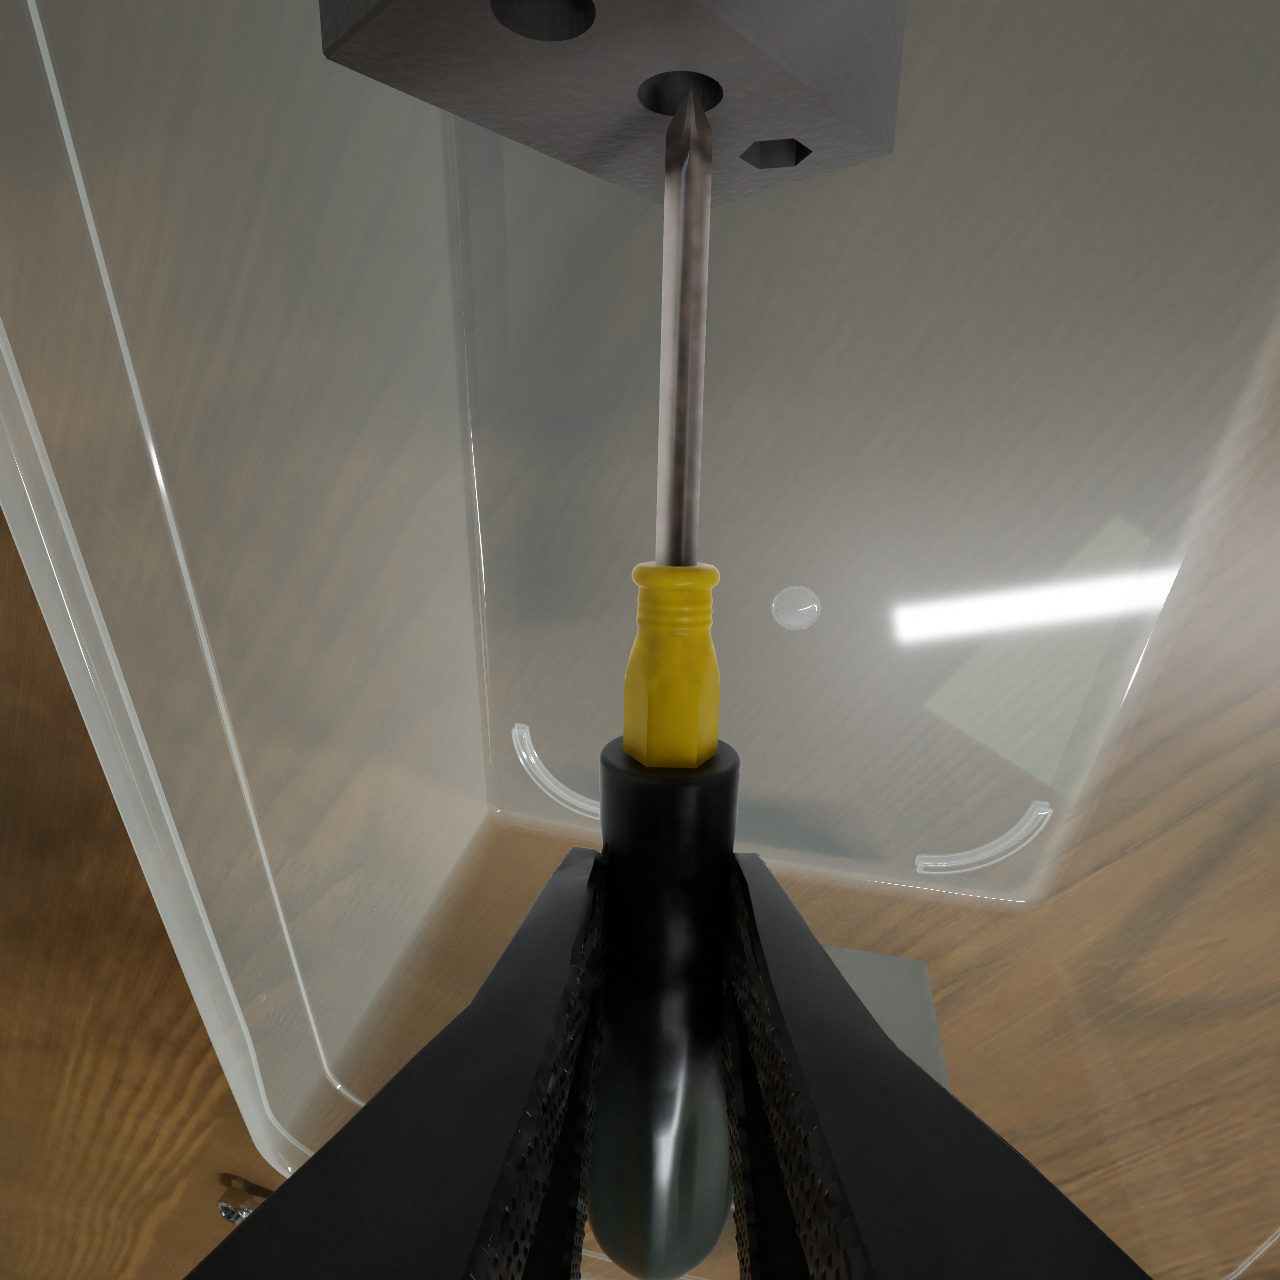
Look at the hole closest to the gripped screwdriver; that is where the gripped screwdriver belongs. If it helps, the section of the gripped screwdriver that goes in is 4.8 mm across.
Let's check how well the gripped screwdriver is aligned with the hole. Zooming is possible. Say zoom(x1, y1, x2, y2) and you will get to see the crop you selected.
zoom(420, 0, 880, 460)
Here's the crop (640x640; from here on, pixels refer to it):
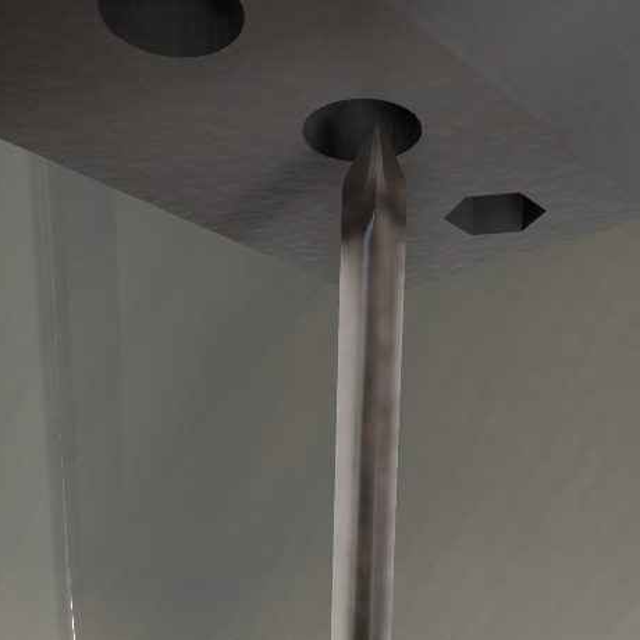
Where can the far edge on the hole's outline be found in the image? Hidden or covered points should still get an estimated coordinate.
(361, 162)
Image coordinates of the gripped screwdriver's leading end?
(376, 128)
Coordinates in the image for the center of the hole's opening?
(361, 132)
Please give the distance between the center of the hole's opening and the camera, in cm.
9.4 cm
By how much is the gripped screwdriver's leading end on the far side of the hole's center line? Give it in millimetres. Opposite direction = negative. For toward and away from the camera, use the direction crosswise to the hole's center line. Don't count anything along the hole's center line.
-3.1
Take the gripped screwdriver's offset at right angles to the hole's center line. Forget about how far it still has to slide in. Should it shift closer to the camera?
No
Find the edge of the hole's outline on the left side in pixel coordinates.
(302, 132)
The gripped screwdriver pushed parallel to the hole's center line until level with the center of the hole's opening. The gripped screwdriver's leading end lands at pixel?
(377, 109)
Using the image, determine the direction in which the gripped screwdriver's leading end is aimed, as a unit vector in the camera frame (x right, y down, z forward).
[0.02, -0.98, -0.21]
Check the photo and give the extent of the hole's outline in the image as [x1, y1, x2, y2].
[301, 98, 422, 162]
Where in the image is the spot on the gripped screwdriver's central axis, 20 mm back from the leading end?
(367, 422)
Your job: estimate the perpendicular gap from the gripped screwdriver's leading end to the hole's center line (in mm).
3.3
